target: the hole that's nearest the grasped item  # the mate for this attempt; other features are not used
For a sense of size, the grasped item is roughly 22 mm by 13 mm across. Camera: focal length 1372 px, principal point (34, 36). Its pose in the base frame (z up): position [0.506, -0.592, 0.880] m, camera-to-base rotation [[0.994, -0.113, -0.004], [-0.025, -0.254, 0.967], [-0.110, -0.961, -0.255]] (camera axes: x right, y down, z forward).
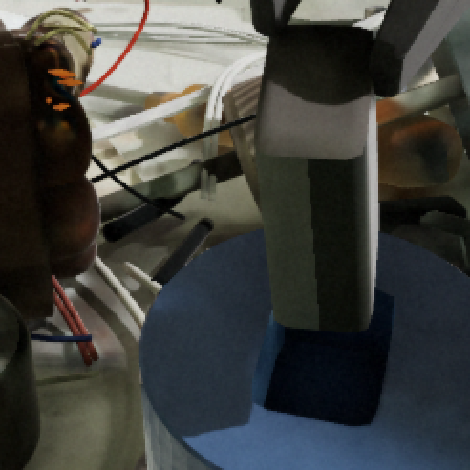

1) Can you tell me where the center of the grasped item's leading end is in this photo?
(327, 268)
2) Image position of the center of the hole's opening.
(325, 347)
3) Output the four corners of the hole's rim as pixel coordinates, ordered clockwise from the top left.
(282, 273), (399, 293), (374, 431), (245, 405)
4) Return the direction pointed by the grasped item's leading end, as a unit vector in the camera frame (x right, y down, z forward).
[0.18, 0.72, 0.67]
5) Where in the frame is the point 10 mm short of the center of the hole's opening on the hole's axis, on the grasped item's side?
(326, 297)
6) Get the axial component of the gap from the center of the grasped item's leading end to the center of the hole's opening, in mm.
15.9 mm
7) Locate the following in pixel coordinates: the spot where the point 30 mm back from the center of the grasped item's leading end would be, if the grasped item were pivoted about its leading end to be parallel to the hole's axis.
(332, 92)
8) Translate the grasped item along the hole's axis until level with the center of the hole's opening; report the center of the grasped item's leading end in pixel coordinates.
(324, 348)
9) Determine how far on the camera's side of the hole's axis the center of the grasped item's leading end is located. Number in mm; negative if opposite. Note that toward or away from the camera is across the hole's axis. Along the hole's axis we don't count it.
0.3
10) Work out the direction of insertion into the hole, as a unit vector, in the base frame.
[0.00, 0.33, -0.94]
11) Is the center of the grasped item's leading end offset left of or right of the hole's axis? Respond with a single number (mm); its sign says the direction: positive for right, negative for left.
-0.1
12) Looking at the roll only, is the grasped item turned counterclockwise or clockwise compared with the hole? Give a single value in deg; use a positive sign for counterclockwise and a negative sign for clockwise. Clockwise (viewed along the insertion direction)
5
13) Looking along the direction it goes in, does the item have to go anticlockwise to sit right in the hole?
No
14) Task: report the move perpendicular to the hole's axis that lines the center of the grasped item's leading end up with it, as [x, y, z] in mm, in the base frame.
[0.1, 0.3, 0.1]
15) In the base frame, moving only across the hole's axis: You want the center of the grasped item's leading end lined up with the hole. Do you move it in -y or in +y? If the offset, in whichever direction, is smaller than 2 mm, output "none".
none
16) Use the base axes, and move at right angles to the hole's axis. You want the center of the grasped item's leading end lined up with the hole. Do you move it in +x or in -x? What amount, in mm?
+x, 0.1 mm
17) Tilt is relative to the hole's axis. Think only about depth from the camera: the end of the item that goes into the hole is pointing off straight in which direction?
Away from the camera
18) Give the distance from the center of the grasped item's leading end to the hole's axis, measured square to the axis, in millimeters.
0.3 mm
